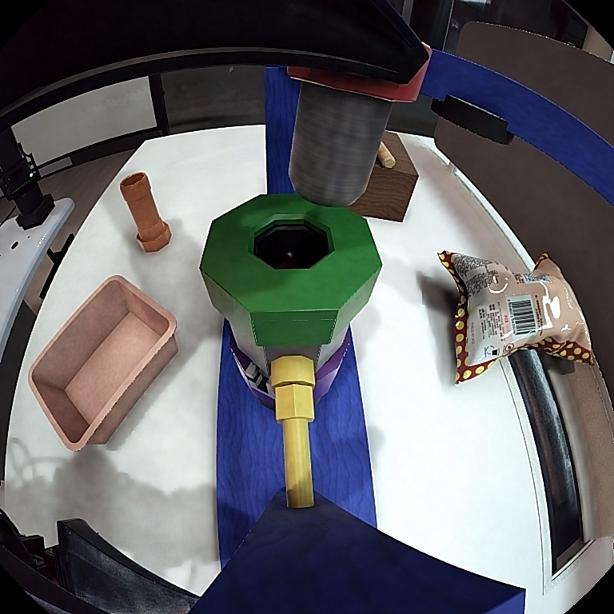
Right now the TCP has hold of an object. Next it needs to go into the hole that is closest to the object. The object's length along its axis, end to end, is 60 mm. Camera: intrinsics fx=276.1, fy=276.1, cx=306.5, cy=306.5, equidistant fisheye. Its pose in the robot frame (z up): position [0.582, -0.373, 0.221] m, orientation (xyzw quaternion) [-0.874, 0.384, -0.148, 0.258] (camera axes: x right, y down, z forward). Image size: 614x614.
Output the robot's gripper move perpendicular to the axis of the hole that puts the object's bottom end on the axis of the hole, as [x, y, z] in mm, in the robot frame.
[-10.3, 4.9, 0.0]
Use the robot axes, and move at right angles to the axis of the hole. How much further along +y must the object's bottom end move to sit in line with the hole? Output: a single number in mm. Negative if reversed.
5
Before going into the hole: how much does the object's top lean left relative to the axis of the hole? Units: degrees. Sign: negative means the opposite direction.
-5
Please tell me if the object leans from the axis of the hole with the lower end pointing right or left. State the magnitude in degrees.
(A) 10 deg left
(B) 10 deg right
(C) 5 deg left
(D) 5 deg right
C
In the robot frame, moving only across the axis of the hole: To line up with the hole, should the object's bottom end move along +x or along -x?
-x
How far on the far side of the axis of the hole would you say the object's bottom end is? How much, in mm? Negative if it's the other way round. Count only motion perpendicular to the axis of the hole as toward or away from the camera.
5
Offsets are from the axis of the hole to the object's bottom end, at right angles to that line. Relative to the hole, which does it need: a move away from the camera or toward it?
toward
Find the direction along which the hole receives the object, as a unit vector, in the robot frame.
[0.00, 0.00, -1.00]
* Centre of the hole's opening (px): [291, 238]
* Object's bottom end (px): [325, 190]
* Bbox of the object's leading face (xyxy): [291, 174, 357, 209]
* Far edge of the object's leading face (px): [324, 175]
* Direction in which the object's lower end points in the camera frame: [-0.15, 0.57, 0.81]
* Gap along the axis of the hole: 18 mm
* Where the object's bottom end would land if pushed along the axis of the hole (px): [319, 231]
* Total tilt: 5 deg
